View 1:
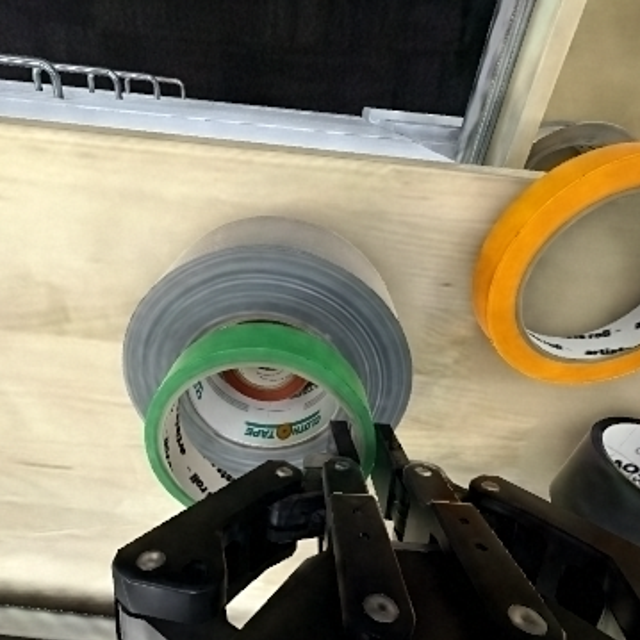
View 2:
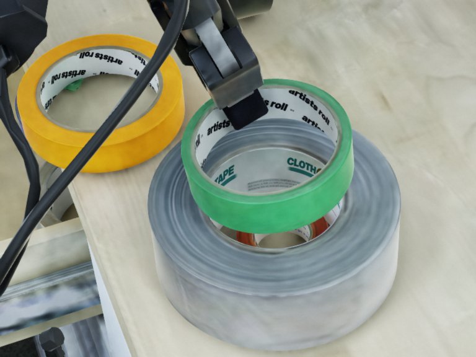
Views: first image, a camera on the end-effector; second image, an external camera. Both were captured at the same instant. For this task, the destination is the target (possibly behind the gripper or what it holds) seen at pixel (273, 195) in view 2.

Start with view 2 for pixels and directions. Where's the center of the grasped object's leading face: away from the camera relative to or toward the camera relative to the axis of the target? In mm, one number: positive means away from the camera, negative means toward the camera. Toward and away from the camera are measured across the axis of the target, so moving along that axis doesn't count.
1.7

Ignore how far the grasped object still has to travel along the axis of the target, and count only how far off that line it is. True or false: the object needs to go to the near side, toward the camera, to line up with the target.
True

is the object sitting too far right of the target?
no

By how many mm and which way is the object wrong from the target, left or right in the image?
1.1 mm left

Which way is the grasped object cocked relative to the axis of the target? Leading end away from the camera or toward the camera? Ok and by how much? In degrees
away, 1°

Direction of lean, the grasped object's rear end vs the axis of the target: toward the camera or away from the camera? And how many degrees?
toward, 1°

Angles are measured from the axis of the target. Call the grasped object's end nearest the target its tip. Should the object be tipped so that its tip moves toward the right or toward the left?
Its tip should move toward the left.

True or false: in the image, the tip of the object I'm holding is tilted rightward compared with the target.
True
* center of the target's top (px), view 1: [264, 392]
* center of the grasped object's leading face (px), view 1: [264, 417]
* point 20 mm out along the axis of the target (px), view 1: [259, 418]
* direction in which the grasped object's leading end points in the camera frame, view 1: [0.04, -0.50, 0.87]
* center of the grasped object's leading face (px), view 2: [270, 169]
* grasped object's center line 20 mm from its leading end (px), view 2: [266, 144]
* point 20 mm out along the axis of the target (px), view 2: [272, 170]
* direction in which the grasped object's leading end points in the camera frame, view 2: [0.14, 0.66, 0.74]
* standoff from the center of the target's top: 19.4 mm
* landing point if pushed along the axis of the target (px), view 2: [271, 193]
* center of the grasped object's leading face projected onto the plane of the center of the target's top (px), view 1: [268, 391]
